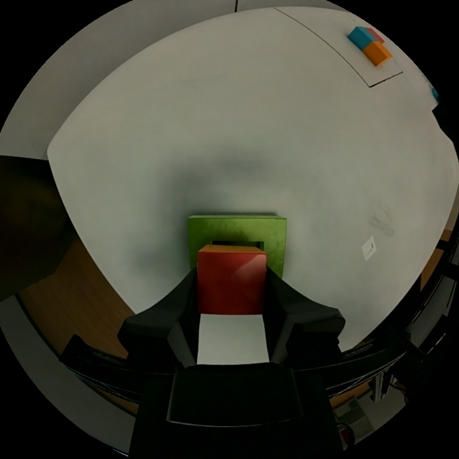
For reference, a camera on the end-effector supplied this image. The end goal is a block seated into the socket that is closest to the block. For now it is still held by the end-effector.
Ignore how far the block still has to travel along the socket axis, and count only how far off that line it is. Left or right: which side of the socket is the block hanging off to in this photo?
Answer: left
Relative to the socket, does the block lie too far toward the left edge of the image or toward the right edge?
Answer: It lies too far toward the left edge.
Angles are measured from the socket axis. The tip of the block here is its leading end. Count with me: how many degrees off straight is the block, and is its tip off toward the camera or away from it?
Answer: 9 degrees, away from the camera.
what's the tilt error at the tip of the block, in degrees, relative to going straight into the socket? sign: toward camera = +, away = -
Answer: -9°
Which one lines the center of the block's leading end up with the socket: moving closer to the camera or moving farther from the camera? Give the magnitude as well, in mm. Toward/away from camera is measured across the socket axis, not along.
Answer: Farther, 0.9 mm
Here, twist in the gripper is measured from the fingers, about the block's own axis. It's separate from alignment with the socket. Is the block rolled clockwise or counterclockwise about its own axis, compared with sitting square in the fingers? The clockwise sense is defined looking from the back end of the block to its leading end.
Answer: Clockwise
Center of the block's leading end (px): (230, 270)
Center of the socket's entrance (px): (237, 266)
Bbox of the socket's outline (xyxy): [210, 240, 264, 289]
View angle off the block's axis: 13°
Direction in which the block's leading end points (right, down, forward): [-0.01, 0.01, 1.00]
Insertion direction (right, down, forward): [-0.02, -0.16, 0.99]
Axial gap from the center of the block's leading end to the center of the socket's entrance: 8.8 mm
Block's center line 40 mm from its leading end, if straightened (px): (232, 295)
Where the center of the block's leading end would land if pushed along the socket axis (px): (230, 266)
